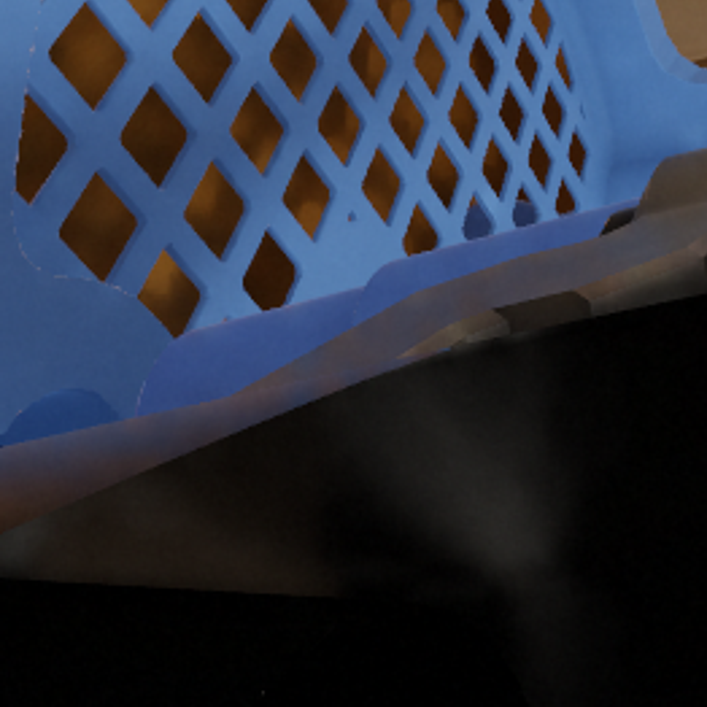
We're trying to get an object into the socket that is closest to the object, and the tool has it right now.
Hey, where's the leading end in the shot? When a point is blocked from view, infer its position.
(191, 433)

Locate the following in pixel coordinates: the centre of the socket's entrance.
(61, 498)

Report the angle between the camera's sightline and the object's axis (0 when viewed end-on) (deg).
57

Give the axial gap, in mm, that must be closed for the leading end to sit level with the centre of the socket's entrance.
12.2 mm

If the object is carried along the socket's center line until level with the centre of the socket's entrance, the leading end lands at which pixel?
(63, 461)

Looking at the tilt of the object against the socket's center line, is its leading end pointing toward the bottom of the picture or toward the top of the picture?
down

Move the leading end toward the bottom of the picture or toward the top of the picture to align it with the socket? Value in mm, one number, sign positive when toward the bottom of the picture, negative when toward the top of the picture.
3.2

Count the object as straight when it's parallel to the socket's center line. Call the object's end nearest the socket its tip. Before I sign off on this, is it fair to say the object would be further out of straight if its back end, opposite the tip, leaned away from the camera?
Yes

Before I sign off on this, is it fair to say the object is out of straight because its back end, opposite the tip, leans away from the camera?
Yes

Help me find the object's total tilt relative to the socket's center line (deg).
3
